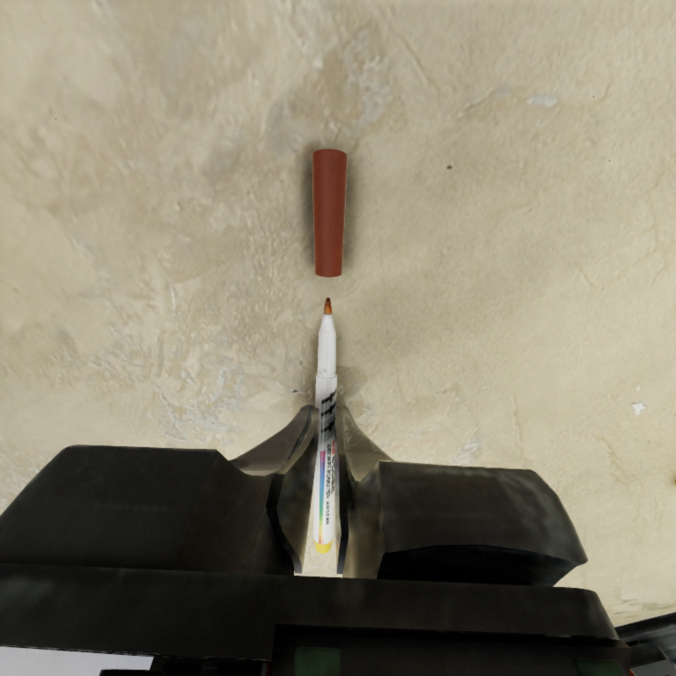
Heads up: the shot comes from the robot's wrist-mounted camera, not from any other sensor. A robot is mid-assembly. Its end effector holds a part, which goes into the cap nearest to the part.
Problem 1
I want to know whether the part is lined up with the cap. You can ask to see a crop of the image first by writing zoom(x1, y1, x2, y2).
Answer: zoom(260, 210, 410, 360)
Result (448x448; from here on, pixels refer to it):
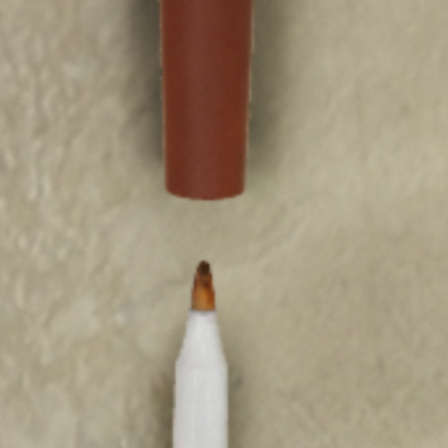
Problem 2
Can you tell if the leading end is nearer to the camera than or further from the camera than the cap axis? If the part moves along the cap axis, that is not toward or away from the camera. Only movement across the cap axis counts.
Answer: further
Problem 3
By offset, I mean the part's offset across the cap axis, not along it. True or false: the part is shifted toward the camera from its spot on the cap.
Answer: False
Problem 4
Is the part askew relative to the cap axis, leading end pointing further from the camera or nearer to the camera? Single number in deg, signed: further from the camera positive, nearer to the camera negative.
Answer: +14
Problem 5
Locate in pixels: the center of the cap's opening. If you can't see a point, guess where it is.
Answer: (205, 189)
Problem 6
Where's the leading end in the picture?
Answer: (203, 260)
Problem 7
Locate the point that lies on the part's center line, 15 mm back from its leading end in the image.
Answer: (201, 359)
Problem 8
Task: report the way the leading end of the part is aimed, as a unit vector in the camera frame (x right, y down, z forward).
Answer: [0.03, -0.97, -0.23]
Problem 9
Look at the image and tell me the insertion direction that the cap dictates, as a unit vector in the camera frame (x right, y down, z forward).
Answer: [0.03, -0.89, -0.46]
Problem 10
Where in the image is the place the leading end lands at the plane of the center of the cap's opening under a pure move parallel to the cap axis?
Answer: (204, 172)
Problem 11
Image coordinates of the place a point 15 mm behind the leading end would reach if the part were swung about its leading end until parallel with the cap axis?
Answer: (202, 351)
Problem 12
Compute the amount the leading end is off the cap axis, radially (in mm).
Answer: 8.5
